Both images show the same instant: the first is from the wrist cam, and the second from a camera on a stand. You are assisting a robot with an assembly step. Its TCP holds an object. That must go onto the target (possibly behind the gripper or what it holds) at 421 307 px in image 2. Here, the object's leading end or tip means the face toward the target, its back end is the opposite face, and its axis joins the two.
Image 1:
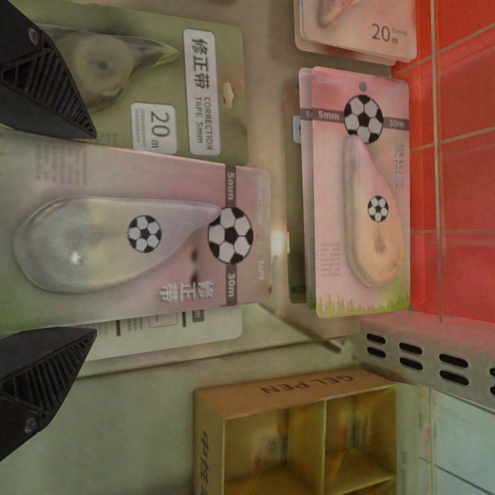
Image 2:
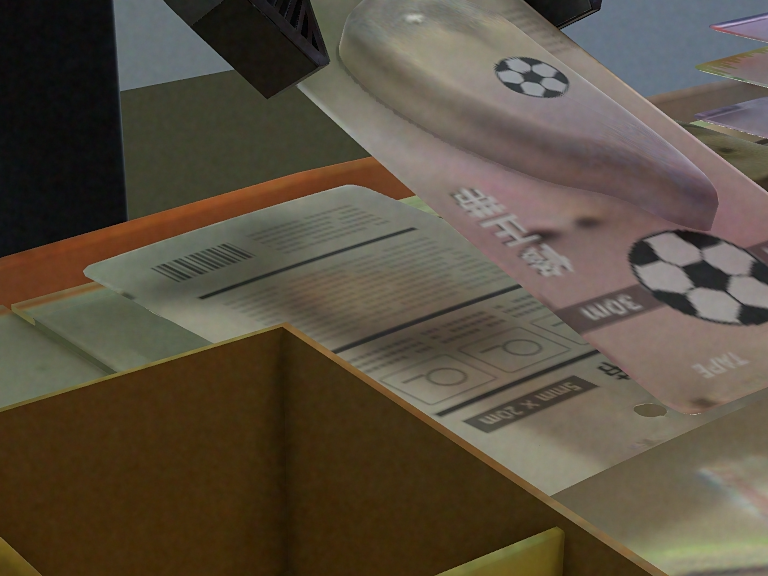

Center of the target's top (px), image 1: [105, 275]
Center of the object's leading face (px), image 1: [151, 234]
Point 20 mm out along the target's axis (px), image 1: [109, 277]
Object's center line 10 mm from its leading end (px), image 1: [161, 234]
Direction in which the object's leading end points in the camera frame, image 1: [-0.67, -0.02, 0.74]
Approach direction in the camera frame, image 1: [-0.40, 0.00, 0.91]
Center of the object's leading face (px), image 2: [548, 154]
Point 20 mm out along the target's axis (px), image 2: [422, 228]
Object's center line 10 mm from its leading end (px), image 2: [559, 117]
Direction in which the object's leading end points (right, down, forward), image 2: [-0.18, 0.77, 0.61]
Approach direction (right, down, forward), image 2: [0.00, 0.92, 0.38]
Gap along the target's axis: 38.0 mm
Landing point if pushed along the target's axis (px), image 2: [541, 309]
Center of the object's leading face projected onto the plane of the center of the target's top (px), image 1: [137, 235]
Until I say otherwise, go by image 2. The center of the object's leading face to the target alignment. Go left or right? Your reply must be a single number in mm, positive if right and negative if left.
-28.1
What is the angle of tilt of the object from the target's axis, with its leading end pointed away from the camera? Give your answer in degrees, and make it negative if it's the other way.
14.8
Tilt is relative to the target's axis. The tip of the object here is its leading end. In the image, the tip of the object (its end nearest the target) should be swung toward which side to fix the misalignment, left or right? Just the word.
right
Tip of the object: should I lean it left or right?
Right.
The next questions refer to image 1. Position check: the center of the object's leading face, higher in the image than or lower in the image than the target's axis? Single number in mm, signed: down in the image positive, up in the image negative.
-22.0
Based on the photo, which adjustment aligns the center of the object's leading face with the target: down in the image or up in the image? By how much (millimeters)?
Down, 22.0 mm
